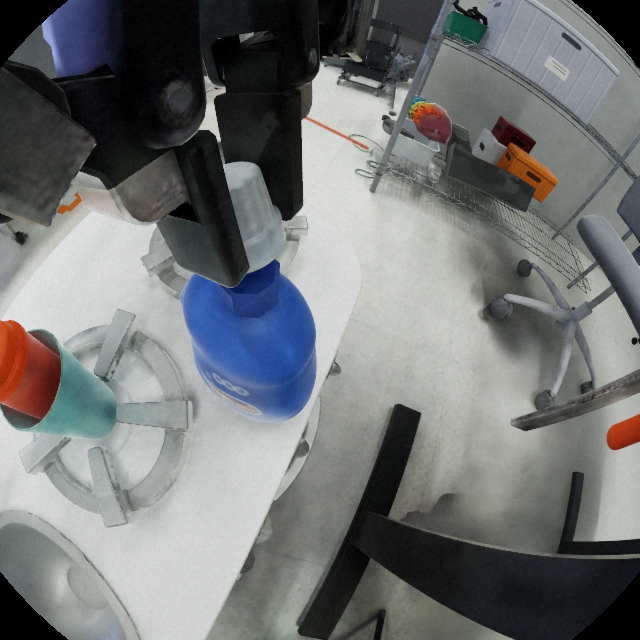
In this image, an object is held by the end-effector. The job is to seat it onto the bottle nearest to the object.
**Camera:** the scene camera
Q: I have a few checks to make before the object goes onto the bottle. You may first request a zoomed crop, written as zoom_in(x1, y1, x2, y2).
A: zoom_in(160, 190, 310, 340)
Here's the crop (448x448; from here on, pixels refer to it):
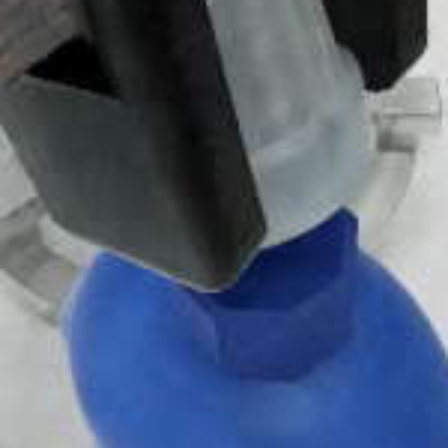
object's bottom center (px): (254, 169)
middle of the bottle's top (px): (265, 242)
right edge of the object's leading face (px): (376, 140)
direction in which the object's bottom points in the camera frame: [0.09, 0.57, 0.82]
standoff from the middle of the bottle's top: 3.6 mm
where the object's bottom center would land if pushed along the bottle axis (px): (255, 193)

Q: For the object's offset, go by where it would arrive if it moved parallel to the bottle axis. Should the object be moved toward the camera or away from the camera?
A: toward the camera

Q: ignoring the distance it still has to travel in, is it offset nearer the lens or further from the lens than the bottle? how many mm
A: further from the lens, 6.5 mm

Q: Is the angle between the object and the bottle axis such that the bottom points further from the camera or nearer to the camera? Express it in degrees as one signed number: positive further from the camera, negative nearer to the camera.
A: -9

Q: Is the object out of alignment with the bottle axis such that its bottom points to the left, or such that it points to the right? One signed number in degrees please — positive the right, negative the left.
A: 14

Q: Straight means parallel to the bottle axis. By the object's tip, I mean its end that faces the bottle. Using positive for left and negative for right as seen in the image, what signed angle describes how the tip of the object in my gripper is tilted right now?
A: -14°
